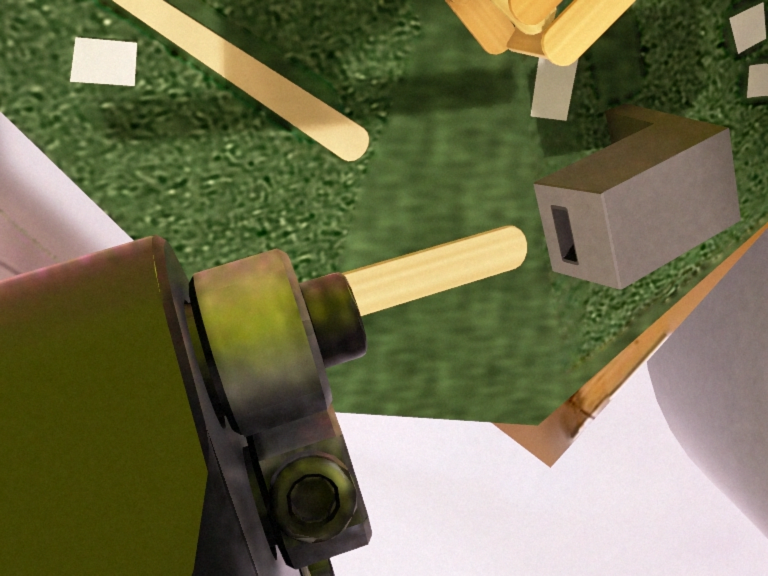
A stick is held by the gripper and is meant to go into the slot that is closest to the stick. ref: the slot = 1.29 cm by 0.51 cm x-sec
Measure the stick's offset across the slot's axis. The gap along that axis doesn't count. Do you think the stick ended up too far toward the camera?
Yes
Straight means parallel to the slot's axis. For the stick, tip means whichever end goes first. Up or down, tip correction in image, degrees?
Up 10°
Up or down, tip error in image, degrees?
Down 10°
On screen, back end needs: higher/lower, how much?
Lower, 10°
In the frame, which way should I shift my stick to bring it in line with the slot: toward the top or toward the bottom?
bottom
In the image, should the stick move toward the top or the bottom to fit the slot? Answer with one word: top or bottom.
bottom
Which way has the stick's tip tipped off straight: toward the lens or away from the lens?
Toward the lens, by 3°.
